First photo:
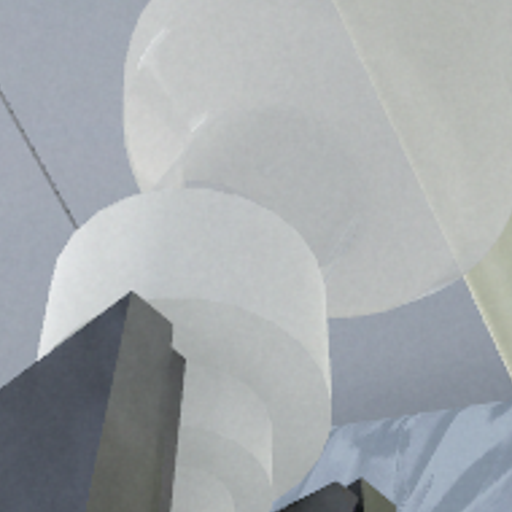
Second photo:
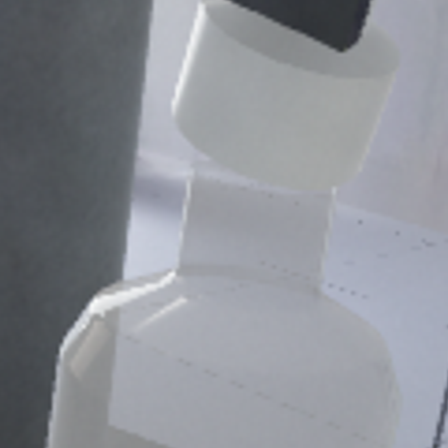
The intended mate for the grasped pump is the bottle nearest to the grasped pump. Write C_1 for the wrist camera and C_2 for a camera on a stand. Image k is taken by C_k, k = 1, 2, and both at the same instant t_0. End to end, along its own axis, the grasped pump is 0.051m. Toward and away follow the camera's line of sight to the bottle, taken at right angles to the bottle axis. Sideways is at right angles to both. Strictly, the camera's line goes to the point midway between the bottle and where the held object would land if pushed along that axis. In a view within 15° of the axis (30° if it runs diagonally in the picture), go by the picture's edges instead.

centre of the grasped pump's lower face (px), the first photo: (189, 296)
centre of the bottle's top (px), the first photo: (270, 192)
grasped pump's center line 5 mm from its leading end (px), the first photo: (184, 333)
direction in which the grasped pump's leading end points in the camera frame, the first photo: [0.02, -0.52, 0.86]
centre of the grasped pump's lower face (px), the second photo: (267, 135)
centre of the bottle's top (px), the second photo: (247, 279)
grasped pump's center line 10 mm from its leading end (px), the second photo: (288, 64)
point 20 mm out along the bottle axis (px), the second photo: (271, 125)
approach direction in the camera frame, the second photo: [-0.10, 0.97, 0.22]
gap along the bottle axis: 18.6 mm
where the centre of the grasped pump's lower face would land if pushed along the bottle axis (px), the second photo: (245, 278)
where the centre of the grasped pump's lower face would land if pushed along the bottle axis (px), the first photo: (264, 191)

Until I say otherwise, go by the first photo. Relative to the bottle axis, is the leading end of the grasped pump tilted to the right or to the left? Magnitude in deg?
left, 19 degrees

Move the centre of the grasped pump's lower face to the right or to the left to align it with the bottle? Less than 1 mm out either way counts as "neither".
neither
